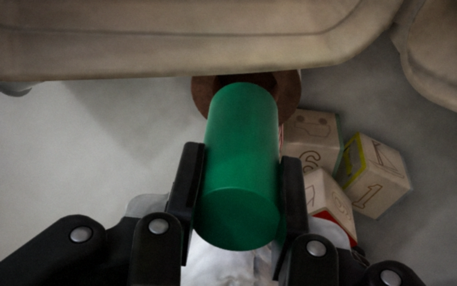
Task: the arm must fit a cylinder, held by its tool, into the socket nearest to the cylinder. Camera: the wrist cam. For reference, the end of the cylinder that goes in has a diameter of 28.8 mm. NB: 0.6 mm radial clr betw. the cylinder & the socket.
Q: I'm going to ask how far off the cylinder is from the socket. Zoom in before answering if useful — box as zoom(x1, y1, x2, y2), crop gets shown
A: zoom(130, 20, 370, 260)
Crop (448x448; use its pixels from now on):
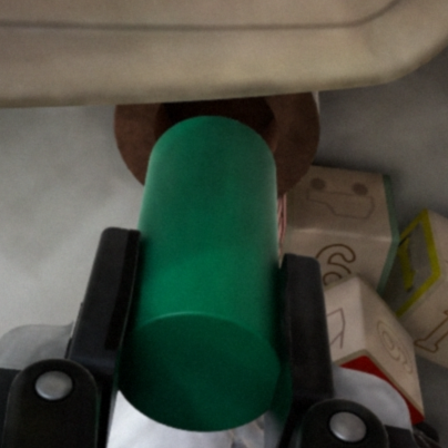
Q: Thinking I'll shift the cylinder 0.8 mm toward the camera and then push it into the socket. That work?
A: Not yet. That move goes the wrong way. Move the cylinder 0.8 mm away from the camera. Then guide it straight in.
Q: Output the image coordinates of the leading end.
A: (212, 171)
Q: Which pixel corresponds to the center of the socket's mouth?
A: (215, 134)
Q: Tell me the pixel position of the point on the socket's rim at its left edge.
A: (152, 126)
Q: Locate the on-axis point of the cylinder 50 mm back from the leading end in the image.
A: (199, 330)
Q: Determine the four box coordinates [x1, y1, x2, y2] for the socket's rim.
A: [154, 77, 278, 185]
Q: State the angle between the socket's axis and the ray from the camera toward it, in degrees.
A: 32.7°
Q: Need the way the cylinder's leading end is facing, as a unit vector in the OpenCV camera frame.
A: [0.07, -0.61, 0.79]
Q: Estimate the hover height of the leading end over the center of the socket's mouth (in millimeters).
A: 16.5 mm
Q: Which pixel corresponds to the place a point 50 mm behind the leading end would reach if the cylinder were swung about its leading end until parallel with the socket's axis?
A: (192, 336)
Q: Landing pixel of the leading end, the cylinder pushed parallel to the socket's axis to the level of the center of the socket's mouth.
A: (216, 131)
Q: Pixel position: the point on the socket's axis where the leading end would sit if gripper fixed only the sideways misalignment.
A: (210, 174)
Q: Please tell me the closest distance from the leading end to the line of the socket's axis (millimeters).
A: 0.8 mm
